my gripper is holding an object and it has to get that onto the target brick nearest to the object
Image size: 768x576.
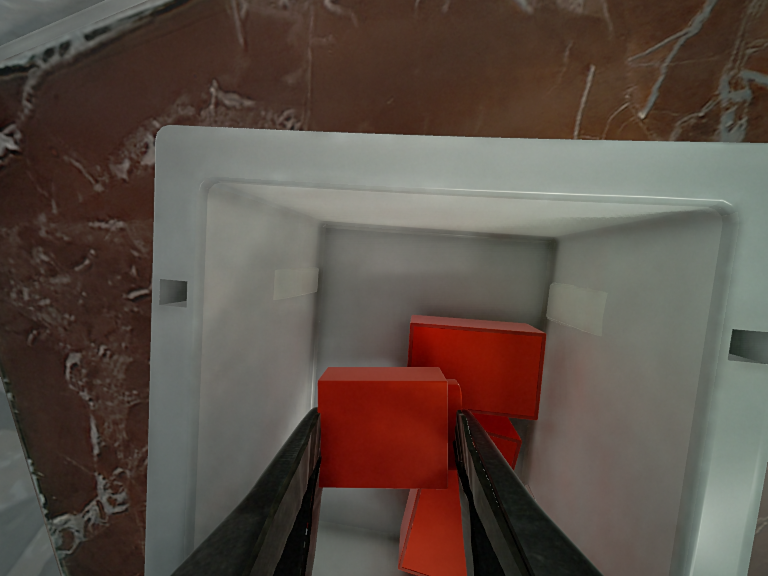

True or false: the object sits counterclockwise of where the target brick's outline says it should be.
True.
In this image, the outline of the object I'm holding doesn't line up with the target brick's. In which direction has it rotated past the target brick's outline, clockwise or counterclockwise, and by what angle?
Counterclockwise, 4°.
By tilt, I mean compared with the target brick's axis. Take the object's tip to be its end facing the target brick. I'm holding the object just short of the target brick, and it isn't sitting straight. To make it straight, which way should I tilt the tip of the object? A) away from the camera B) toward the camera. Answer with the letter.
B
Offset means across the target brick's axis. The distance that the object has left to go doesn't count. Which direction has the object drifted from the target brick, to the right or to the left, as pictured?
It has drifted to the left.
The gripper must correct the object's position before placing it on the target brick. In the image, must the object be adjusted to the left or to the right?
To the right
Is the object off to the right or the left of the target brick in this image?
The left
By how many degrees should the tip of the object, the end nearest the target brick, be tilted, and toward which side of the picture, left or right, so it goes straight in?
5° to the right
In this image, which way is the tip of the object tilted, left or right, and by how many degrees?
Left, 5 degrees
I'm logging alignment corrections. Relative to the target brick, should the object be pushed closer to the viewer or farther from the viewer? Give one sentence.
It should be pushed closer to the viewer.
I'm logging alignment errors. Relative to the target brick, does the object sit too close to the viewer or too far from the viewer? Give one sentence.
It sits too far from the viewer.
